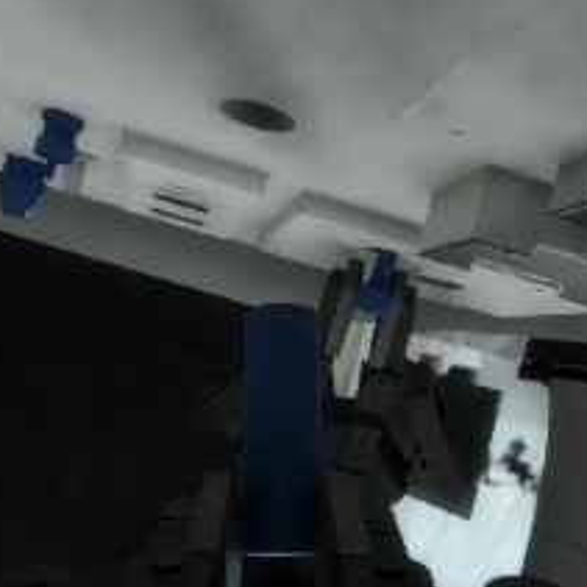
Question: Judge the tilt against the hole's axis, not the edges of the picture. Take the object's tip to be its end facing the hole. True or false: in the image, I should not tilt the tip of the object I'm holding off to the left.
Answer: True
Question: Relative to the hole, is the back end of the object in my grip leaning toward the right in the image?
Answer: Yes
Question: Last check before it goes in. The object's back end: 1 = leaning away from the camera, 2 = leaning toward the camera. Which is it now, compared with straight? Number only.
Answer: 2
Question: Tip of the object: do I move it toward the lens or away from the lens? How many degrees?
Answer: Toward the lens, 15°
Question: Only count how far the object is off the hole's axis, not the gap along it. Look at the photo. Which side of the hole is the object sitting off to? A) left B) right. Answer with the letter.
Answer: B
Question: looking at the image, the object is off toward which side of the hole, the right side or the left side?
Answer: the right side
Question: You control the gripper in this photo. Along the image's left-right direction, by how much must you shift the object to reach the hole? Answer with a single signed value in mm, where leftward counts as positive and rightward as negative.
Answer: +15.9 mm
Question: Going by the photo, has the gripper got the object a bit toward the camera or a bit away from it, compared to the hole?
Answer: A bit away from the camera, 3.2 mm.
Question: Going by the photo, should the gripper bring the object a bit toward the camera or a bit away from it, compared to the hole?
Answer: A bit toward the camera, 3.2 mm.
